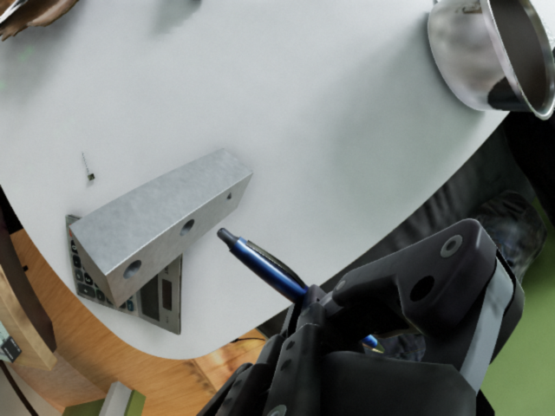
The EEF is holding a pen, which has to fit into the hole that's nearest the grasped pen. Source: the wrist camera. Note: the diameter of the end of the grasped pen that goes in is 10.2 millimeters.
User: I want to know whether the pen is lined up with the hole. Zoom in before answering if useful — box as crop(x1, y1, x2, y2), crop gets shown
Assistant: crop(160, 170, 280, 290)
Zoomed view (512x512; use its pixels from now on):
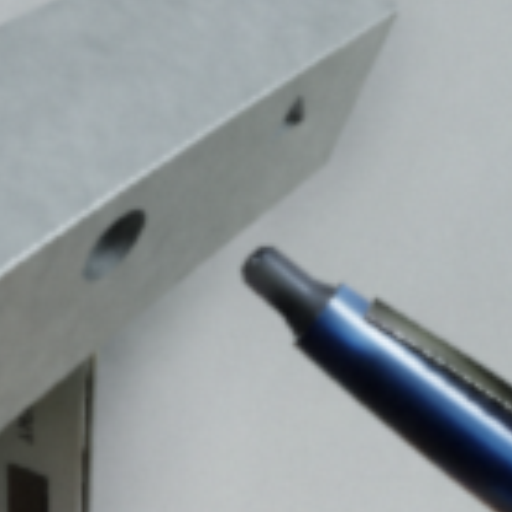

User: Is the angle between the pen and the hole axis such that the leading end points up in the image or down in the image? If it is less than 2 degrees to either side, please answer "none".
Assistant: none

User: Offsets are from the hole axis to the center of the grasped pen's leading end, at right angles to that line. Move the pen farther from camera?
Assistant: Yes

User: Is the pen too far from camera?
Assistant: No

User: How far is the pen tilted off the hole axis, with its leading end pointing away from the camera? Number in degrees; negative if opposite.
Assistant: -13

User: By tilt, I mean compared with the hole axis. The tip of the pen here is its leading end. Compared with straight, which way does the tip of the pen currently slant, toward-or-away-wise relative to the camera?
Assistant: Toward the camera
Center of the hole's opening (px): [114, 245]
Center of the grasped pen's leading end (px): [248, 256]
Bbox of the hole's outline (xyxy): [83, 209, 145, 281]
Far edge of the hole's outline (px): [127, 254]
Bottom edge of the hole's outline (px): [86, 280]
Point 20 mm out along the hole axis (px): [229, 342]
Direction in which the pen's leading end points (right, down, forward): [-0.76, -0.64, -0.11]
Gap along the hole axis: 16.1 mm
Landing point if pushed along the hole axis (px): [154, 178]
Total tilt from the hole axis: 13 degrees
